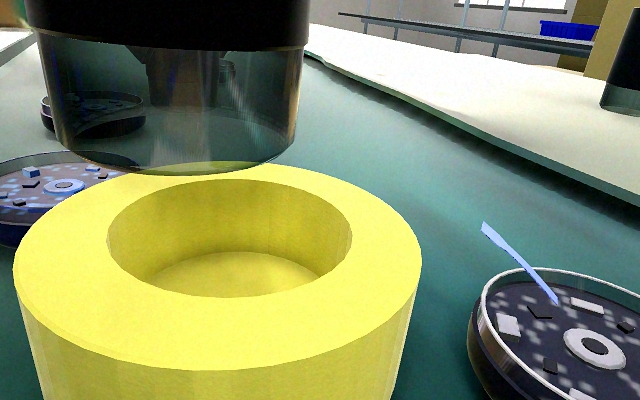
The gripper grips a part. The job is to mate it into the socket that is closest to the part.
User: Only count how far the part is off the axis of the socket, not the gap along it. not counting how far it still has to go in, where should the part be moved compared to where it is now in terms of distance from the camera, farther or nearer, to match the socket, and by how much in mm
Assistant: nearer, 8.2 mm

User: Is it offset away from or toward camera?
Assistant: Away

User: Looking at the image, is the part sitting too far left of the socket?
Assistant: Yes

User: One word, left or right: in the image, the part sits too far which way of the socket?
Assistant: left

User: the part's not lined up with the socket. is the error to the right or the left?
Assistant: to the left
